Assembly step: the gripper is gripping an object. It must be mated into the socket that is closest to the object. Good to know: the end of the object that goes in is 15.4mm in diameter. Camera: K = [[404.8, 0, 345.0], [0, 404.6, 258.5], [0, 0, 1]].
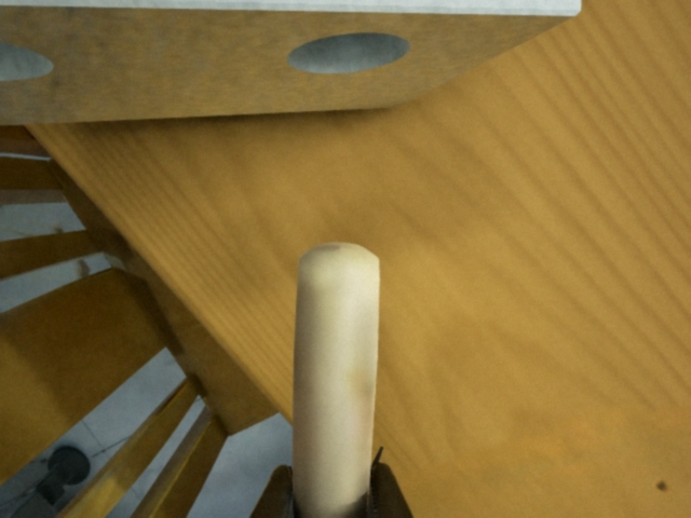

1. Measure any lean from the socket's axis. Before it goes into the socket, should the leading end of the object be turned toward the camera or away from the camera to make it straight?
away

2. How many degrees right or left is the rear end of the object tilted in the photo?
8° left.

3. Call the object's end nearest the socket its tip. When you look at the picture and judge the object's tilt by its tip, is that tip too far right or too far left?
The tip is too far right.

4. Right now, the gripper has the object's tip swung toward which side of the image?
Right

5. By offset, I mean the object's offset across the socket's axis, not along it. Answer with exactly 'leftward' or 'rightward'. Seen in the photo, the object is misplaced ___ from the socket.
leftward

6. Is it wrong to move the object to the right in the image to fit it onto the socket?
No
